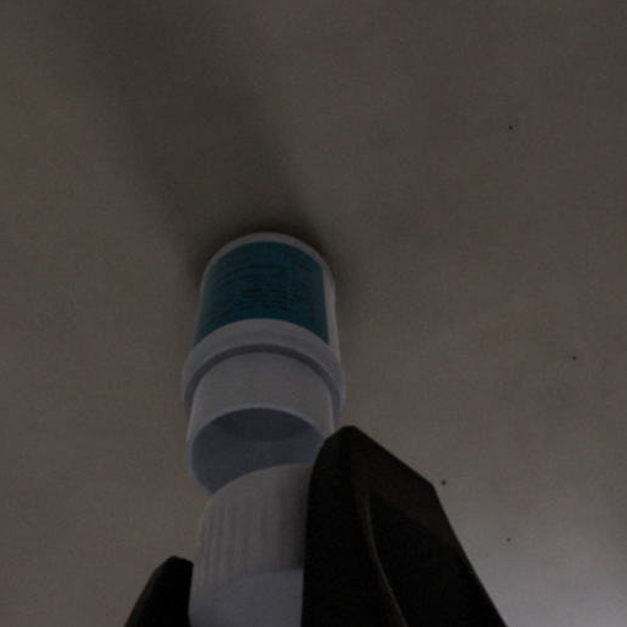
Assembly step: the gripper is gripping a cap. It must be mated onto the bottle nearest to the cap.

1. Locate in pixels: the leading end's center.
(302, 530)

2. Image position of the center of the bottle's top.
(260, 461)

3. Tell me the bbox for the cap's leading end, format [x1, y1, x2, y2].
[198, 462, 406, 583]

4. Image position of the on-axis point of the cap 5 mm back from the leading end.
(302, 554)

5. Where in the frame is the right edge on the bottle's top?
(336, 462)

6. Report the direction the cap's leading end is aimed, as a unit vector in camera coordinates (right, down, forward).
[-0.01, -0.70, 0.72]

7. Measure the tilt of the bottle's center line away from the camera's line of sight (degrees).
45

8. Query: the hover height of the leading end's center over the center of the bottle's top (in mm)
21.2

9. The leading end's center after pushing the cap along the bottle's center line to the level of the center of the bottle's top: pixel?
(300, 446)

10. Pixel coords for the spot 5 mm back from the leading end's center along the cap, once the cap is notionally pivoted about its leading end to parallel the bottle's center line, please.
(303, 553)

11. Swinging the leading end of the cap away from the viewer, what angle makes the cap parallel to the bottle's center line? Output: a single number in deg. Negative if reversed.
4

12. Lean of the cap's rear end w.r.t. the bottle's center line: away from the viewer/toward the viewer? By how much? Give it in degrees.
4° away

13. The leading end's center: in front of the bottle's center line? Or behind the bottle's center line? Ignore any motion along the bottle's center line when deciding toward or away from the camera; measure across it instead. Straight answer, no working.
in front

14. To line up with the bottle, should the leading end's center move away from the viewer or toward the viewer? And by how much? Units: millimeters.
4.4 mm away

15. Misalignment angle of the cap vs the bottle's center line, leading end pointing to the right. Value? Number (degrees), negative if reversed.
0

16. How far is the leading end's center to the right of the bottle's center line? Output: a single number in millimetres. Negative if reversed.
8.1

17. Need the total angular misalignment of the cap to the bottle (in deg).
4
